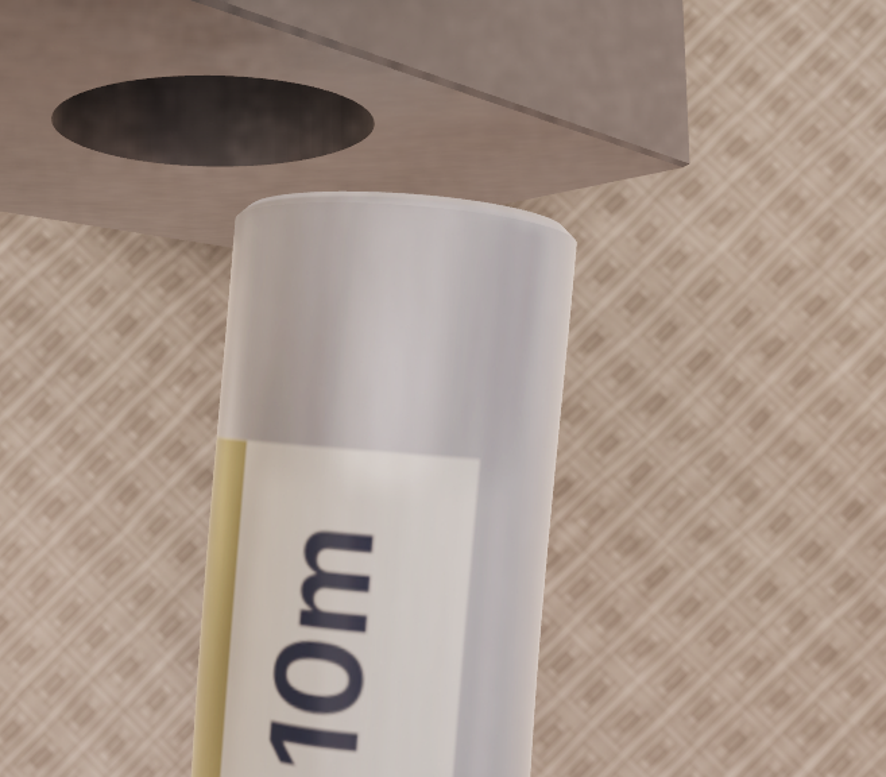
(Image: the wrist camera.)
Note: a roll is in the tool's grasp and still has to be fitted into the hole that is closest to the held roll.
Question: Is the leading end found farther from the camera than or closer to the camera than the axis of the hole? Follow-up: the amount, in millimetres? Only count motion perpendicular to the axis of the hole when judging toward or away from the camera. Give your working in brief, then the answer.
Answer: Leading end at (406, 221), hole at (215, 126)
Gap along the axis ≈ 15.1 mm
Pushed straight in, it lands at (402, 88)
Its miss has a component of 36.1 px closer to the camera
Scale that way ≈ 2.52 px/mm
Offset = 36.1 / 2.52 = 14.3 mm
=> closer, 14.3 mm
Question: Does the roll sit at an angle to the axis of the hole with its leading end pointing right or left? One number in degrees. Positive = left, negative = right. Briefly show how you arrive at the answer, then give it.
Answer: Leading end at (406, 221)
50 mm back along its center line: (372, 672)
If it were straight, that would be at (418, 677)
The difference has a component of 45.0 px left
At about 9.14 px/mm, that's 45.0 / 9.14 = 4.9 mm
Its back end leans asin(4.9 / 50) = 6° that way, so its leading end points right
=> -6
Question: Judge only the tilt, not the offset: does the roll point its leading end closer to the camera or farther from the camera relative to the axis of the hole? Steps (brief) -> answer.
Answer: If it were straight, the roll would be seen about 78° from end-on
It's seen about 81° from end-on
Its back end leans 81 - 78 = 3° farther from the camera, so its leading end points closer to the camera
=> closer
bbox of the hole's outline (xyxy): [52, 75, 374, 166]
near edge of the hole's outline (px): (201, 75)
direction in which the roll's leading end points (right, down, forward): [0.08, -1.00, 0.03]
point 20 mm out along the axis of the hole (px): (217, 288)
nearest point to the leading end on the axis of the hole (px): (217, 248)
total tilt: 6°
